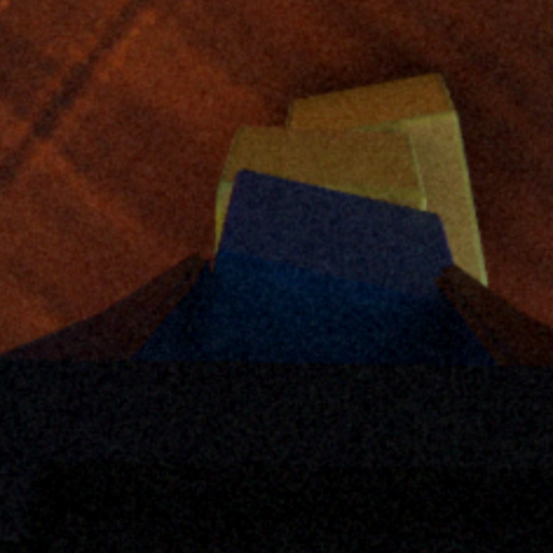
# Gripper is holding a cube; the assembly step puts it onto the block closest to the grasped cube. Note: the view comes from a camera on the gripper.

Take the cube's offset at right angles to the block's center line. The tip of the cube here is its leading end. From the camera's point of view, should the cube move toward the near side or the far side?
Toward the far side.
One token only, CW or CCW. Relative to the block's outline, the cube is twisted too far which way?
CW
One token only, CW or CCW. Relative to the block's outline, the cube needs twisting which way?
CCW
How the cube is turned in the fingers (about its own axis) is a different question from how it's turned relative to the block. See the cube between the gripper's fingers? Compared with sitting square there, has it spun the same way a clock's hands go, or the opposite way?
It has spun the same way as a clock's hands, by 11°.
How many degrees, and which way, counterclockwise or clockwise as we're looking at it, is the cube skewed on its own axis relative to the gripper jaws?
11 degrees clockwise
